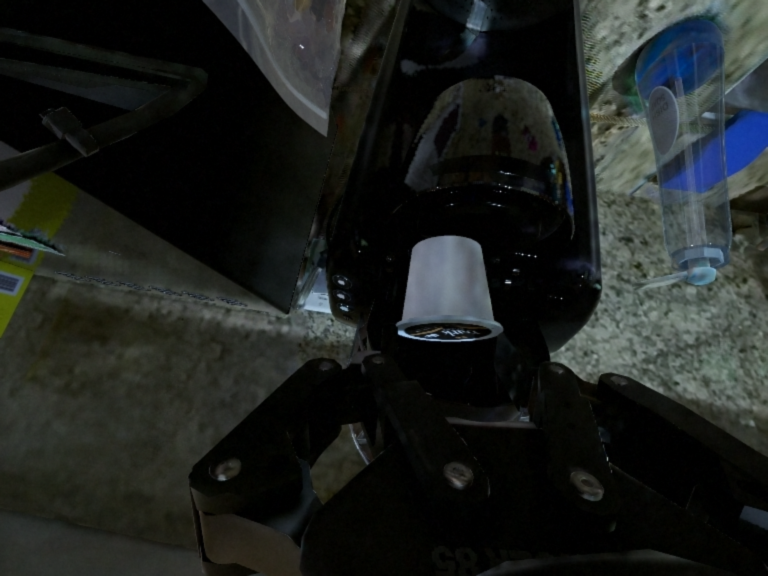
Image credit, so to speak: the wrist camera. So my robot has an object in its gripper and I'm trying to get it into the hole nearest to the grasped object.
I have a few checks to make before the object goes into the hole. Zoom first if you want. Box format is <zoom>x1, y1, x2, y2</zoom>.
<zoom>320, 100, 560, 340</zoom>
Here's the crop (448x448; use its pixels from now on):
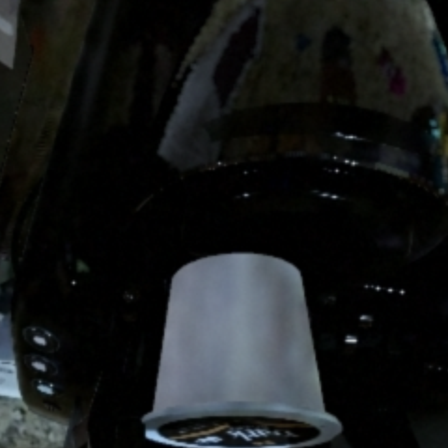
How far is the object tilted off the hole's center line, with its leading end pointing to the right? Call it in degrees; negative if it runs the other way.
-7
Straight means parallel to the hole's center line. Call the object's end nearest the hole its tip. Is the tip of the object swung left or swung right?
It's swung left.
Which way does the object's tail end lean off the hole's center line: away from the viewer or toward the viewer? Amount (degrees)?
Toward, 1 degree
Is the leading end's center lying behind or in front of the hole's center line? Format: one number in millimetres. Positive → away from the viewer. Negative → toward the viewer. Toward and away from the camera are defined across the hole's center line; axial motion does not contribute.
-4
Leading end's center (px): [235, 282]
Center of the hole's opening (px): [289, 252]
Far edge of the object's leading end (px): [234, 307]
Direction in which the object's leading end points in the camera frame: [0.05, -0.95, 0.32]
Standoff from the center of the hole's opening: 13 mm
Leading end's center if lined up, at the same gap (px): [285, 292]
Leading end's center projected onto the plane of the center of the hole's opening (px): [240, 243]
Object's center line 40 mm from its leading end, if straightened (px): [218, 421]
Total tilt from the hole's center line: 7 degrees
